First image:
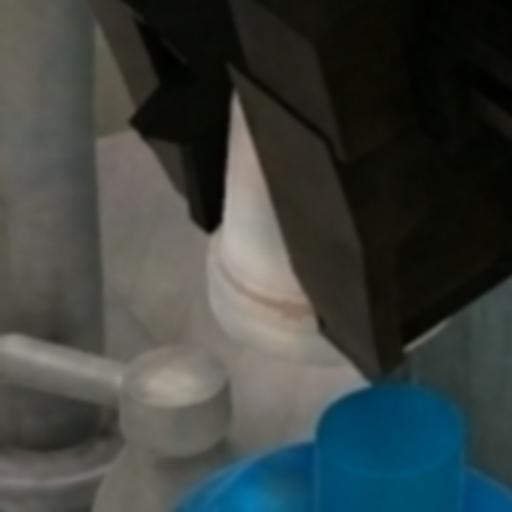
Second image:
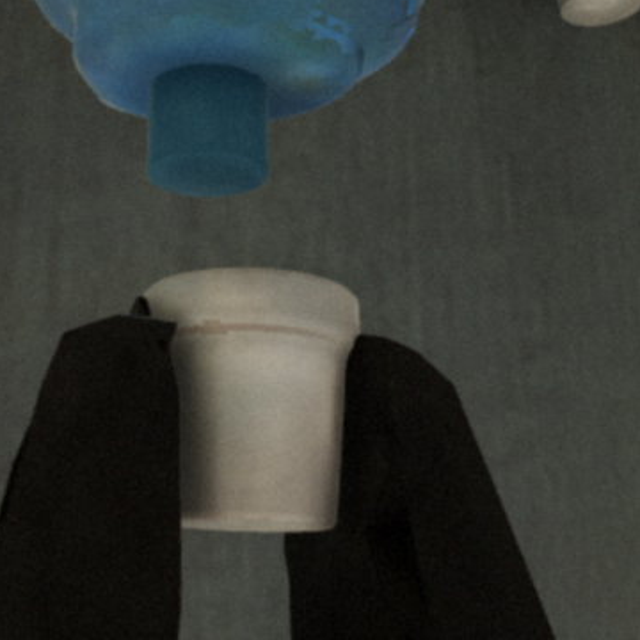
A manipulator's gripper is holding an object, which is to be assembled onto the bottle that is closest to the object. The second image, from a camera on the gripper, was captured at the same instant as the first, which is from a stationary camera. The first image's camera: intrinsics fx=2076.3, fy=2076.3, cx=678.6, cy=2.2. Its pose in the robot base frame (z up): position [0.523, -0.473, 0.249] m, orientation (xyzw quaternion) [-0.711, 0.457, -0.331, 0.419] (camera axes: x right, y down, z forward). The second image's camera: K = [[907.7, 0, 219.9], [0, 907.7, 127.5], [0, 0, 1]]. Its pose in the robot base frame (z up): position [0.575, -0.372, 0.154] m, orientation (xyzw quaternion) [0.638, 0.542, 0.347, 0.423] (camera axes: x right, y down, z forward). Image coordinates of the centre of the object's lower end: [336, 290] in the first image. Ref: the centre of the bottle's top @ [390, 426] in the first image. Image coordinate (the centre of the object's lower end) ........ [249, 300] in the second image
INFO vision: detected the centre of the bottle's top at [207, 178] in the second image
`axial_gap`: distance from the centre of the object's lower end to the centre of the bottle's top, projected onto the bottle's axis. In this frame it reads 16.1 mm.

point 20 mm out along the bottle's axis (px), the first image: [396, 263]
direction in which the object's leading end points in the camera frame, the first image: [-0.07, 0.87, 0.49]
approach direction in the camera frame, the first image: [-0.09, 0.90, 0.43]
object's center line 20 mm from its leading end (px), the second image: [246, 484]
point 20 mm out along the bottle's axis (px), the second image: [204, 338]
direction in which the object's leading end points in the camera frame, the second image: [0.03, -0.89, 0.46]
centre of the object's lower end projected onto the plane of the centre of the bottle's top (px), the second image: [250, 170]
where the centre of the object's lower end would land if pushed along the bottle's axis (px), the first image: [333, 420]
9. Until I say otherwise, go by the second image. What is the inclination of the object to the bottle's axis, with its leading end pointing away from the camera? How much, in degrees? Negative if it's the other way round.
4
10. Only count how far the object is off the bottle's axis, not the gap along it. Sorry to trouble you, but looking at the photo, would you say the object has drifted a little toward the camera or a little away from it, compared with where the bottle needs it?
toward
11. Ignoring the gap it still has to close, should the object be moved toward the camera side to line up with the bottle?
No
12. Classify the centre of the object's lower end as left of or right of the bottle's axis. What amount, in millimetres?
right, 5.3 mm
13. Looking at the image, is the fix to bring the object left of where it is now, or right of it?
The fix is to bring it left.
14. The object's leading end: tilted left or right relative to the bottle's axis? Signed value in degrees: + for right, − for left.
1
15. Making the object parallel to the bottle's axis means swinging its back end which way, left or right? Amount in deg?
right, 1 degree
